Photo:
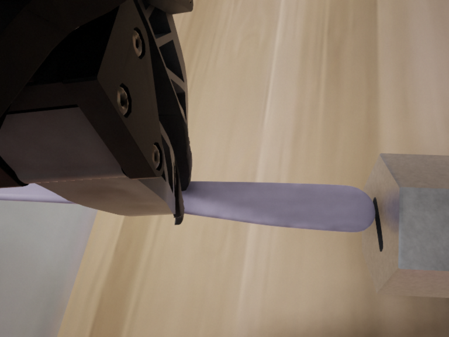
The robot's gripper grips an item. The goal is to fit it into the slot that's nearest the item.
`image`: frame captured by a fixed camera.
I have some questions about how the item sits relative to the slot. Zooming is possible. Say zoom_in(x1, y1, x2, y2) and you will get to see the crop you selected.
zoom_in(210, 117, 430, 337)
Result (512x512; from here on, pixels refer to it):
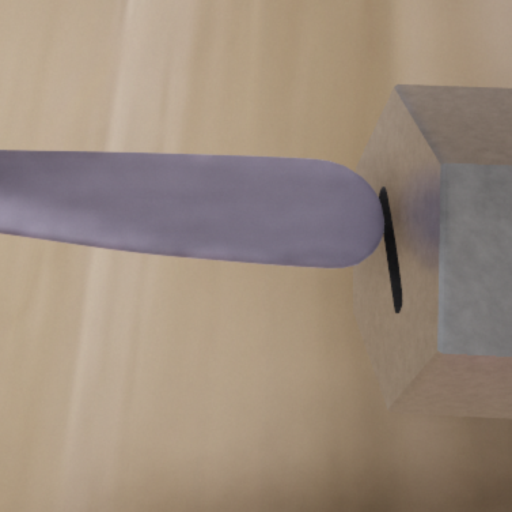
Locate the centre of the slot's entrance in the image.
(390, 246)
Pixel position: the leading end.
(382, 217)
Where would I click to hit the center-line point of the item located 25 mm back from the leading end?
(229, 203)
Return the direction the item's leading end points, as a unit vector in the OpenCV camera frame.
[1.00, 0.09, 0.02]
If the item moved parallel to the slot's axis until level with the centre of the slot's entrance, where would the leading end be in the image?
(393, 218)
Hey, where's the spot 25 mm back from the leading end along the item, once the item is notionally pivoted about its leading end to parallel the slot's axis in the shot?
(227, 211)
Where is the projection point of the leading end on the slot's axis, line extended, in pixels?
(379, 246)
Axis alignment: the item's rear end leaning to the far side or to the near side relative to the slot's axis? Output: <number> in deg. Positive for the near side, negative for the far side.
4.2
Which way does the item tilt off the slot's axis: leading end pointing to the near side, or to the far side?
far side
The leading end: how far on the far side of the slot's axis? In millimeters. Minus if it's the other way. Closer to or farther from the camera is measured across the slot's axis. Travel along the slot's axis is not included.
-1
